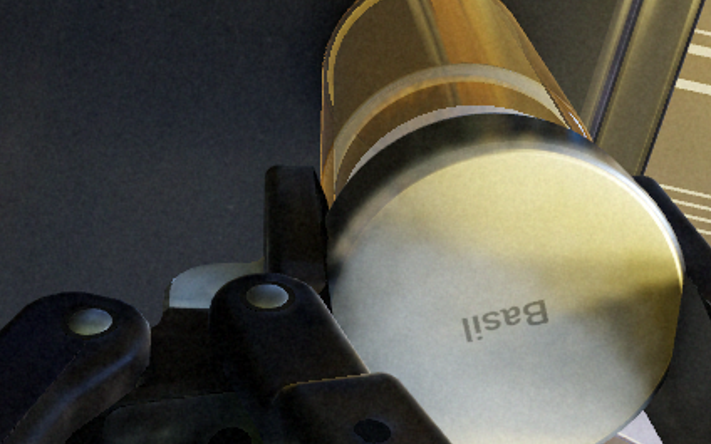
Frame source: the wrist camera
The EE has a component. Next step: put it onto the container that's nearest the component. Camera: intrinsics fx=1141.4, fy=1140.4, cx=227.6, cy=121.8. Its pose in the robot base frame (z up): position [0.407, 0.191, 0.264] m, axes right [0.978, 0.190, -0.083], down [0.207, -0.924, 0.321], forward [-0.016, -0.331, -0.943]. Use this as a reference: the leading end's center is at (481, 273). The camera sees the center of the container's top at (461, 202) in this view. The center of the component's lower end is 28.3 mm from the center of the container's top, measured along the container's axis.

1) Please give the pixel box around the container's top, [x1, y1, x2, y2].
[325, 73, 600, 323]
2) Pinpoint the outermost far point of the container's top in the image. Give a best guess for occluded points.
(494, 320)
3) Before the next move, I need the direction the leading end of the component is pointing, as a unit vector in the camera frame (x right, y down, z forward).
[0.00, -0.29, 0.96]
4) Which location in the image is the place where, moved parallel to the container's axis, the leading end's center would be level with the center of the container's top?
(458, 191)
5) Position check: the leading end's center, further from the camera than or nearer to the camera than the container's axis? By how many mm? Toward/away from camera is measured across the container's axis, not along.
nearer, 1.9 mm
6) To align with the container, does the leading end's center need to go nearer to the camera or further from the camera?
further
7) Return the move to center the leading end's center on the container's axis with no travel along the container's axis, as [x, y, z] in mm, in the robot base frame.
[0.9, -1.7, 0.0]
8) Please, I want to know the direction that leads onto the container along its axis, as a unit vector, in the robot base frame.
[0.00, 0.00, -1.00]
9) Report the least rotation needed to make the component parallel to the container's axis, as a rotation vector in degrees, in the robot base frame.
[3, -4, 0]
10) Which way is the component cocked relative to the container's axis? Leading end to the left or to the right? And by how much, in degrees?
left, 5 deg
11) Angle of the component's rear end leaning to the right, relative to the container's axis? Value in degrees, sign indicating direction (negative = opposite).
5
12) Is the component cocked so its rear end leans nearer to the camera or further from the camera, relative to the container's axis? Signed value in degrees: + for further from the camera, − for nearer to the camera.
0
